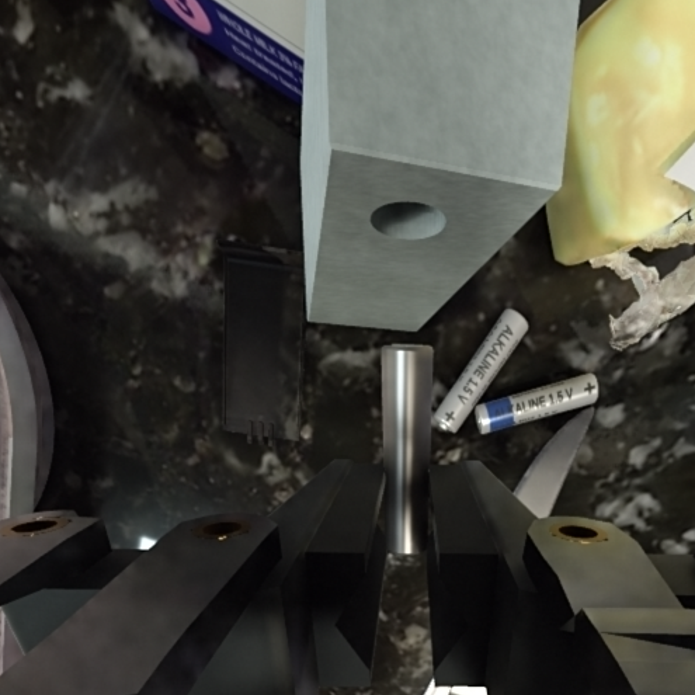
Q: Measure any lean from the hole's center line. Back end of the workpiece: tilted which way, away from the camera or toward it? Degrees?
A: Away from the camera, 12°
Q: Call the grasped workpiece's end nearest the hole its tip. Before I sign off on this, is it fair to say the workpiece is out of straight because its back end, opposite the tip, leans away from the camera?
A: Yes
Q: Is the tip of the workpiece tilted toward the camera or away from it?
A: toward
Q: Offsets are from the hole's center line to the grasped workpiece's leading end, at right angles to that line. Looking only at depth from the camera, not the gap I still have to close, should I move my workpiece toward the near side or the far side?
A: Toward the far side.
